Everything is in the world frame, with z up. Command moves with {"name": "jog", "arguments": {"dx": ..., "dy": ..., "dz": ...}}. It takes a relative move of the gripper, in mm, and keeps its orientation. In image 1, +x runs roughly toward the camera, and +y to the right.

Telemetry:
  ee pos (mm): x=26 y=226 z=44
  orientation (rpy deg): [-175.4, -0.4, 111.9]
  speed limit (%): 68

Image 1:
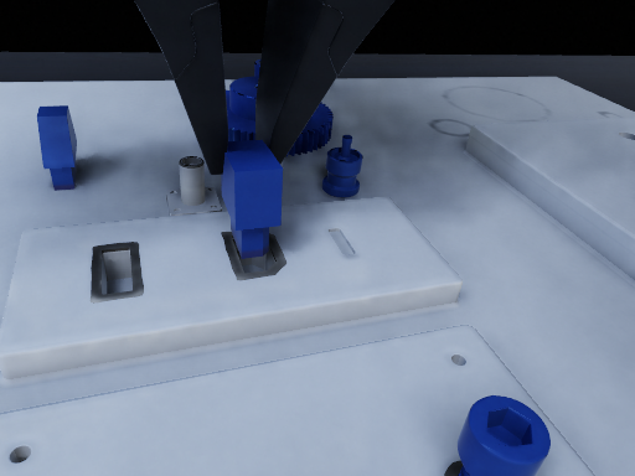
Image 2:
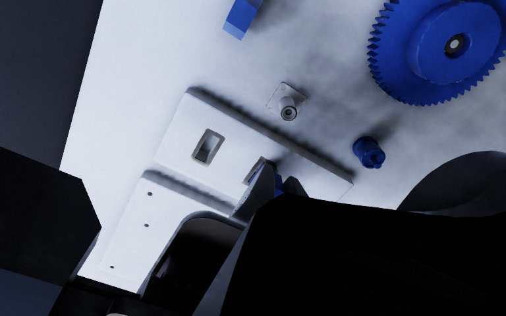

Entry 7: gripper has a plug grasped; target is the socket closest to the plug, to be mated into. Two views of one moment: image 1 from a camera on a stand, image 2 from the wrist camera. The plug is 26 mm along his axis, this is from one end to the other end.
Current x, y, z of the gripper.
x=26 y=226 z=44

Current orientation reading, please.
[-175.4, -0.4, 111.9]
